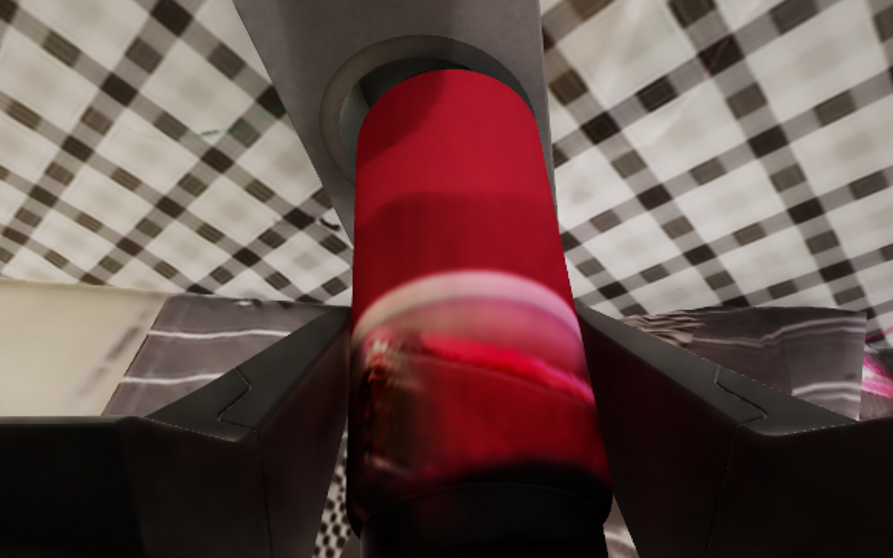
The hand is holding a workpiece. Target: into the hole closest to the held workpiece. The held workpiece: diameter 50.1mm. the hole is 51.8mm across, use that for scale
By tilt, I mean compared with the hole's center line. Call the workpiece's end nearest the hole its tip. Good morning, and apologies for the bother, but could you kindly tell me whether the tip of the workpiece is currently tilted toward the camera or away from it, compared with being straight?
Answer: Away

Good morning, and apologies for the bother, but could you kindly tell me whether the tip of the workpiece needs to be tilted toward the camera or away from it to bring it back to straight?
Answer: Toward

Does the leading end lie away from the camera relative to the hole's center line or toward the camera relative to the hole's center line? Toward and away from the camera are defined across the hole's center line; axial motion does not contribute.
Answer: toward

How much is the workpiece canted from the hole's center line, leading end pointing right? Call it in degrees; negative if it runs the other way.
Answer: -6

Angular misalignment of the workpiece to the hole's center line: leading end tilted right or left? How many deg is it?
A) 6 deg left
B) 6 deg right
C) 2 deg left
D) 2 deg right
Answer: A

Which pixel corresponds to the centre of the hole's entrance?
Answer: (426,138)

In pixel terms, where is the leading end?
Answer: (446,140)

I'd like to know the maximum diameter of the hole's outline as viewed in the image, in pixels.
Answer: 177 px

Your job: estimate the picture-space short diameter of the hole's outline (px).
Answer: 144 px

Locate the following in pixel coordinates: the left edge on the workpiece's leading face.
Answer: (368,133)

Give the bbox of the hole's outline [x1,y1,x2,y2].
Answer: [339, 57, 515, 203]

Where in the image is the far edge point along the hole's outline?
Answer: (418,202)

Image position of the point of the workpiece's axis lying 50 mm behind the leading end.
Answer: (457,263)

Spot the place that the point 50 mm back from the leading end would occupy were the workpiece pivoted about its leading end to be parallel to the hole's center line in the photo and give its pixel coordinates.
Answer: (430,275)

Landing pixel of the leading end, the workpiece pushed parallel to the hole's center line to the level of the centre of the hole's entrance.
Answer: (447,132)

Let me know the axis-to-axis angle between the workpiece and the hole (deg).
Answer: 8 deg
